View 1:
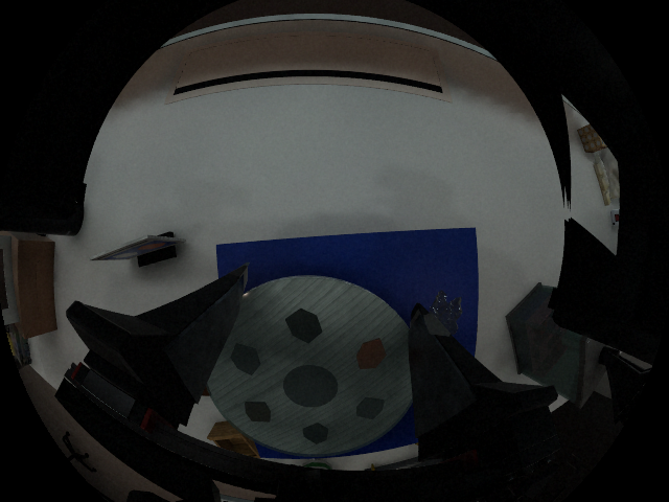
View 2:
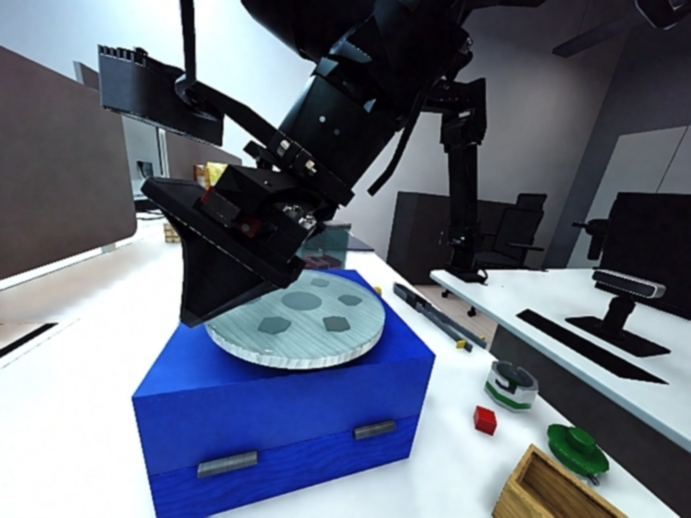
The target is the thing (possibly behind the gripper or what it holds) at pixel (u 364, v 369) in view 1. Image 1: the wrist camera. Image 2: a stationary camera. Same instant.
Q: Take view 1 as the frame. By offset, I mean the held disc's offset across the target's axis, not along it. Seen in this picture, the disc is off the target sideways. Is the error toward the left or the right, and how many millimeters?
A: Toward the left, 33 mm

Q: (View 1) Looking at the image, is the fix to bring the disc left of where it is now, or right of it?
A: The fix is to bring it right.

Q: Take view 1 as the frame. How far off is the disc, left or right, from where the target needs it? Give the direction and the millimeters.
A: 33 mm left

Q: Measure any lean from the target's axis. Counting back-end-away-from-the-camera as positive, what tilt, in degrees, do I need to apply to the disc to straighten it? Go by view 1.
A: -2.8 degrees
